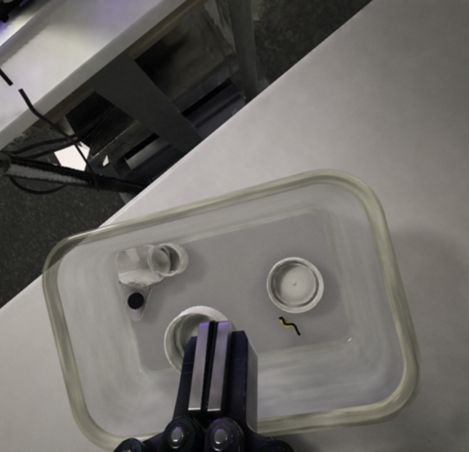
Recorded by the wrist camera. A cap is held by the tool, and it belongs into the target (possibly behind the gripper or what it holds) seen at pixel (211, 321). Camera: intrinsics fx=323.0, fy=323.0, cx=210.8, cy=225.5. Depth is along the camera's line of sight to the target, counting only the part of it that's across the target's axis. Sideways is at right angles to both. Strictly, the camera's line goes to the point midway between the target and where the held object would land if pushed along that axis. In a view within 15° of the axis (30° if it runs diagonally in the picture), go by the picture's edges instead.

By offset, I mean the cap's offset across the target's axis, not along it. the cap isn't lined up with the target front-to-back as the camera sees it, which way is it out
back, away from the camera
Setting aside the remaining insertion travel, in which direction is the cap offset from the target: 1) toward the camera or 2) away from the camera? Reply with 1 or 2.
2
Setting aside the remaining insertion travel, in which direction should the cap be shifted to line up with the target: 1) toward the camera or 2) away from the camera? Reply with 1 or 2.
1
